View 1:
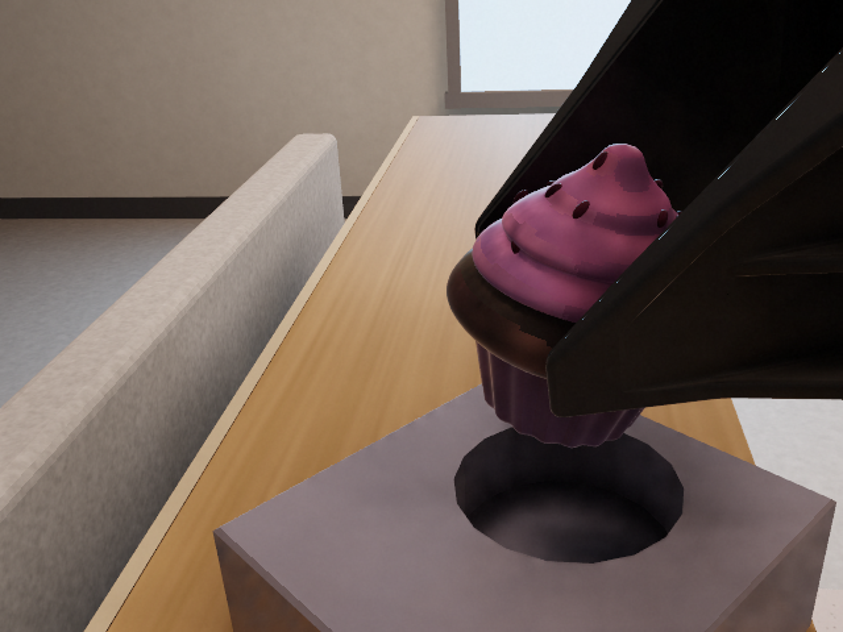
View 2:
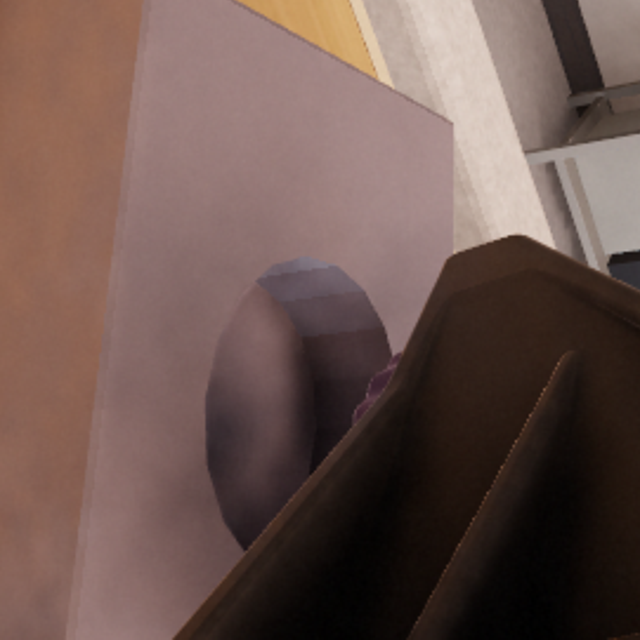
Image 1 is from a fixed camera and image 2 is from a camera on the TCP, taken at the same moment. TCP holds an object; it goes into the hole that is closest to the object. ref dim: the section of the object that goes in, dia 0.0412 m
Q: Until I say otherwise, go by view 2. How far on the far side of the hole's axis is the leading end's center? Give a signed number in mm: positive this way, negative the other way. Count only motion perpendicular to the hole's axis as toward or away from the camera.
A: 7.8

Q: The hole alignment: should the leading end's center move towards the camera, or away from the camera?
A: Towards

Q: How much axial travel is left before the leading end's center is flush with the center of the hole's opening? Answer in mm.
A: 13.0 mm

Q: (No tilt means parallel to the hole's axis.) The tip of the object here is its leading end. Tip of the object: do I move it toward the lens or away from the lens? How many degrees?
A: Toward the lens, 9.7°

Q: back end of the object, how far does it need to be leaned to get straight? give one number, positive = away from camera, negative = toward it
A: +9.7°

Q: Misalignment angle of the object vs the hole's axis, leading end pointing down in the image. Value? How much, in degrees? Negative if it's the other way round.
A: -3.5

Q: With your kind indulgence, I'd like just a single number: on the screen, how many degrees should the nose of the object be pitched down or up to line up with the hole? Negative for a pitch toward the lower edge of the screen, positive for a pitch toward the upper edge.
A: -3.5°

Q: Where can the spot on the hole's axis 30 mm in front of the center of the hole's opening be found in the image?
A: [490, 395]

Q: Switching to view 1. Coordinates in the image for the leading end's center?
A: [556, 402]

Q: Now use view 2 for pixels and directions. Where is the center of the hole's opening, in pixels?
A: [314, 412]

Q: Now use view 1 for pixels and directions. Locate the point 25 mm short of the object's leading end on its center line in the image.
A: [581, 300]

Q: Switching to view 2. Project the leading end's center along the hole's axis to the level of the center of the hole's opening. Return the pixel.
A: [345, 459]

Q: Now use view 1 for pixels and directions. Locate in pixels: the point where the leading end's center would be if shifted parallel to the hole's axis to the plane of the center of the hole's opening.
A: [554, 453]

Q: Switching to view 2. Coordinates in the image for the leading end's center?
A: [417, 453]

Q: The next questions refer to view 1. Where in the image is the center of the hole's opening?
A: [566, 483]

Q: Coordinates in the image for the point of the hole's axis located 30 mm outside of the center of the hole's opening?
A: [570, 356]

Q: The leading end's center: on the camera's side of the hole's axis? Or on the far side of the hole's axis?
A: Far side
